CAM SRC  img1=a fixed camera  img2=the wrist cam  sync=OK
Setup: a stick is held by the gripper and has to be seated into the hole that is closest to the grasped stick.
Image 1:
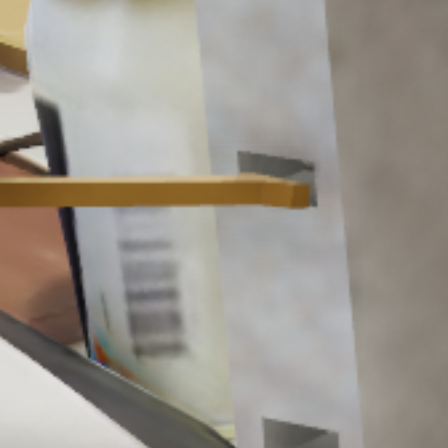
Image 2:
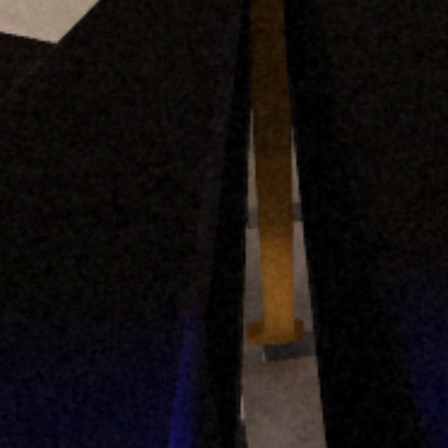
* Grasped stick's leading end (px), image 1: (281, 190)
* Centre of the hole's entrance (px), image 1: (277, 178)
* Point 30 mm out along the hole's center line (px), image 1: (112, 242)
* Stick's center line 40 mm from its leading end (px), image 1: (43, 192)
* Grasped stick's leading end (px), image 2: (276, 337)
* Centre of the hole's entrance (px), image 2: (298, 345)
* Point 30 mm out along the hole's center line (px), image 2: (280, 238)
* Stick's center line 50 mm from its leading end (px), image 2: (269, 198)
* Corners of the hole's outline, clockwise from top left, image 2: (260, 338), (333, 328), (337, 352), (263, 362)
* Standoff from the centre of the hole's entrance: 3.1 mm
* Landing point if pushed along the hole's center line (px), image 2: (278, 347)
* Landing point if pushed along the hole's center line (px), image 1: (298, 184)
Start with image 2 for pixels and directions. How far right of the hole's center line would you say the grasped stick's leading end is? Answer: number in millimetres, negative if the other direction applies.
-3.5
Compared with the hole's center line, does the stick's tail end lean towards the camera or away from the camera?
Towards
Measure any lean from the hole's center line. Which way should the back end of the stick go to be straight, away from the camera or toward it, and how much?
Away from the camera, 14.5 degrees.
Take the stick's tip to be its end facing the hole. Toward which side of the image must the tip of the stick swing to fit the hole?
Right
